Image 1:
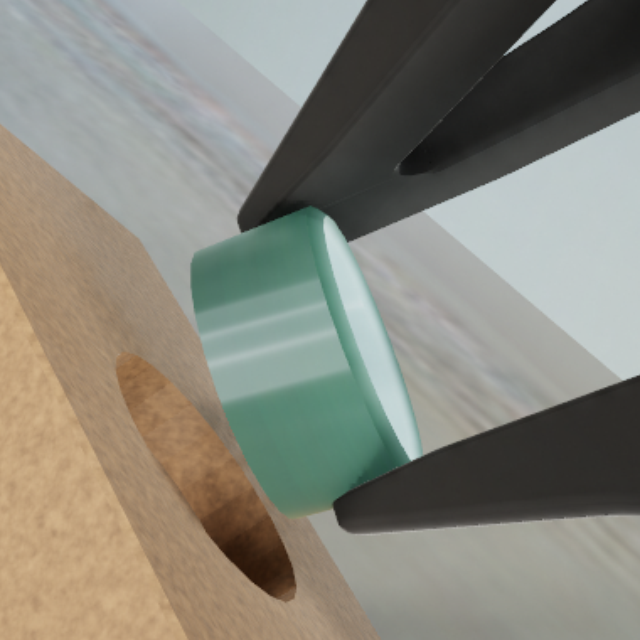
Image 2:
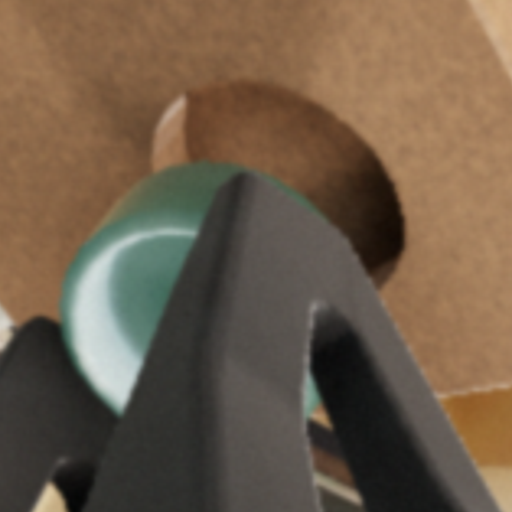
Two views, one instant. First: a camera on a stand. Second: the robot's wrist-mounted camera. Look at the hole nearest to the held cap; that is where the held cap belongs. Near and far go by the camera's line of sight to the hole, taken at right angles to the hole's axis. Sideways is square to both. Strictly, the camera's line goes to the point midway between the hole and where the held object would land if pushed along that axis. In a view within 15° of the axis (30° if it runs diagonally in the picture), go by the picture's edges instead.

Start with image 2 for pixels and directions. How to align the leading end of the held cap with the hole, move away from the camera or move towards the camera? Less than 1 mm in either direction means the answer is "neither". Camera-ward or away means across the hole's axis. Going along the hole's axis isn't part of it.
towards
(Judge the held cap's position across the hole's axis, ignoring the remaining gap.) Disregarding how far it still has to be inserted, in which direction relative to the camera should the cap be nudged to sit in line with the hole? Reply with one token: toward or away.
toward
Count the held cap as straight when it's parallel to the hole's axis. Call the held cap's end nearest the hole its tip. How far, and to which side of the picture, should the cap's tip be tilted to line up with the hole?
4° to the right
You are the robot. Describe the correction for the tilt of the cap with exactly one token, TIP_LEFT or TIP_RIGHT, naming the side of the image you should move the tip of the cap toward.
TIP_RIGHT
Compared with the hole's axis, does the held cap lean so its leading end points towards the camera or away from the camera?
away
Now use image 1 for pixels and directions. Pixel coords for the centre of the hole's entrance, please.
x=206, y=471
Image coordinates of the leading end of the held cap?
x=250, y=381
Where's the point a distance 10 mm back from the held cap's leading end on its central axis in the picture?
x=353, y=347
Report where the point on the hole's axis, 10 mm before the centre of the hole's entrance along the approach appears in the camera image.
x=291, y=416
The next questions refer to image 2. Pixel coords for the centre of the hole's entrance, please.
x=274, y=202
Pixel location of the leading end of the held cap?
x=224, y=283
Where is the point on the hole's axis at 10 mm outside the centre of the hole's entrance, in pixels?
x=231, y=257
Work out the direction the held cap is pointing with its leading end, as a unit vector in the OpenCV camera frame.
[0.24, -0.48, 0.84]
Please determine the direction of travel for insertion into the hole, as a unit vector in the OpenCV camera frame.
[0.42, -0.60, 0.68]
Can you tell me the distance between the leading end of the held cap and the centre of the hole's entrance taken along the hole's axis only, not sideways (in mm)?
9 mm
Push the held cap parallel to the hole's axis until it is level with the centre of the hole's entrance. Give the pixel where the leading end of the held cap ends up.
x=261, y=233
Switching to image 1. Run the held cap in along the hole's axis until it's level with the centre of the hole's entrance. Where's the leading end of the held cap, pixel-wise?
x=175, y=431
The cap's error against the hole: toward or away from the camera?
Toward
